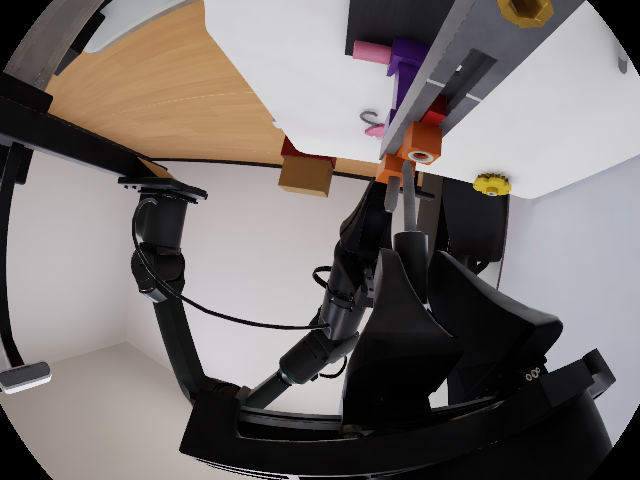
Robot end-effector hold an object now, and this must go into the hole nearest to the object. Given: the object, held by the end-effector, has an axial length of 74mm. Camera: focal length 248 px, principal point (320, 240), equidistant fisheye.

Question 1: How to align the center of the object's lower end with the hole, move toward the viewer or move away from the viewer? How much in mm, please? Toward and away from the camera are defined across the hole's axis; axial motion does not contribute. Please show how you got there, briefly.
Leading end at (406, 160), hole at (420, 157)
Gap along the axis ≈ 6.9 mm
Pushed straight in, it lands at (407, 148)
Its miss has a component of 6.3 px toward the viewer
Scale that way ≈ 0.75 px/mm
Offset = 6.3 / 0.75 = 8.4 mm
Answer: away, 8.4 mm
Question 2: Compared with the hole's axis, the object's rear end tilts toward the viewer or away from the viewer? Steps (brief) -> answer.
If it were straight, the object would be seen about 67° from end-on
It's seen about 62° from end-on
Its rear end leans 67 - 62 = 5° toward the viewer, so its leading end points away from the viewer
Answer: toward
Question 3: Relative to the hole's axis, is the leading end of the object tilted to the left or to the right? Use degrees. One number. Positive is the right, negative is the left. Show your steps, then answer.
Leading end at (406, 160)
50 mm back along its center line: (410, 254)
If it were straight, that would be at (391, 253)
The difference has a component of 18.3 px to the right
At about 2.01 px/mm, that's 18.3 / 2.01 = 9.1 mm
Its rear end leans asin(9.1 / 50) = 10° that way, so its leading end points to the left
Answer: -10
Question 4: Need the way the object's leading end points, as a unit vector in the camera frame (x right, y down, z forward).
[0.05, -0.99, 0.16]
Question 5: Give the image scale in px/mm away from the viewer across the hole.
0.7
